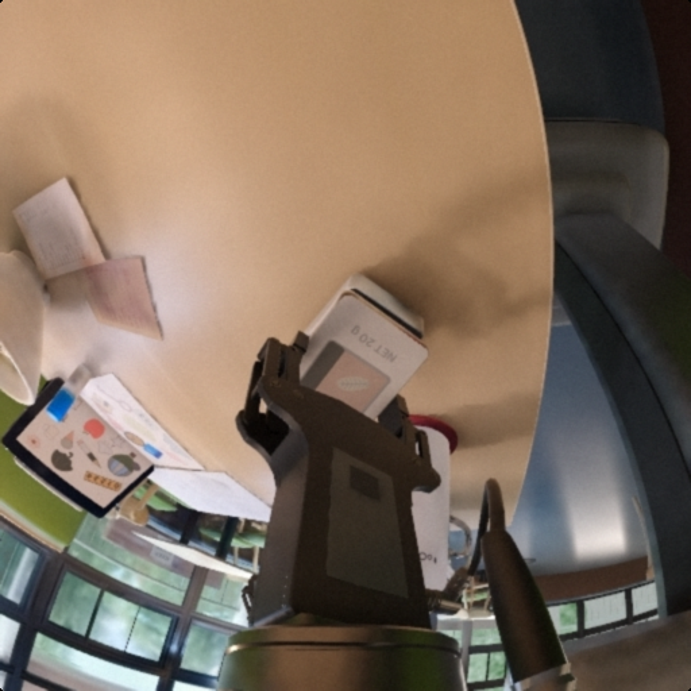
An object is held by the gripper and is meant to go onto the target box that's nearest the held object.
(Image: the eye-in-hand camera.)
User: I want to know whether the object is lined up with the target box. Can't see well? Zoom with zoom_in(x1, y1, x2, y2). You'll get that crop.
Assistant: zoom_in(190, 170, 490, 470)
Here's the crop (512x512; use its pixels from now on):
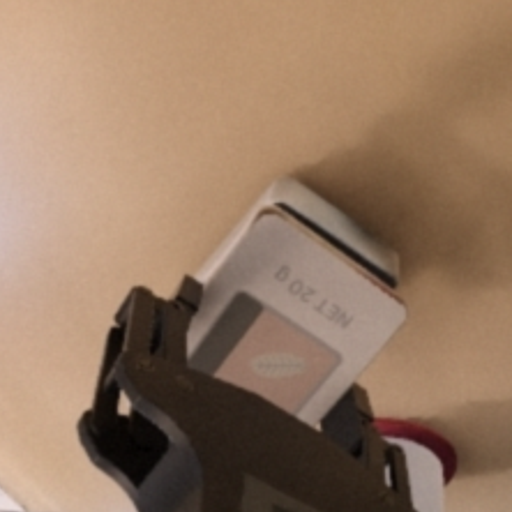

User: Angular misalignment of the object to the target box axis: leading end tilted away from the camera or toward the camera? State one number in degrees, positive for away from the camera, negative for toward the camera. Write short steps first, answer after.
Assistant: If it were straight, the object would be seen about 48° from end-on
It's seen about 25° from end-on
Its rear end leans 48 - 25 = 23° toward the camera, so its leading end points away from the camera
=> 23

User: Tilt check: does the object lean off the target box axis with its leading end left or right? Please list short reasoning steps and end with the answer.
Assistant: Leading end at (263, 350)
10 mm back along its center line: (263, 362)
If it were straight, that would be at (258, 371)
The difference has a component of 3.2 px right
At about 2.94 px/mm, that's 3.2 / 2.94 = 1.1 mm
Its rear end leans asin(1.1 / 10) = 6° that way, so its leading end points left
=> Left

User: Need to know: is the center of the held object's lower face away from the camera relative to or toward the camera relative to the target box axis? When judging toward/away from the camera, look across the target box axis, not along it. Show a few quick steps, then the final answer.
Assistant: Leading end at (263, 350), target box at (272, 308)
Gap along the axis ≈ 28.0 mm
Pushed straight on, it lands at (274, 297)
Its miss has a component of 11.5 px toward the camera
Scale that way ≈ 1.85 px/mm
Offset = 11.5 / 1.85 = 6.2 mm
=> Toward
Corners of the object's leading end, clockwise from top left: (265, 197), (409, 301), (261, 472), (125, 393)
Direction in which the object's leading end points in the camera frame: [-0.02, -0.35, 0.94]
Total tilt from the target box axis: 24 deg
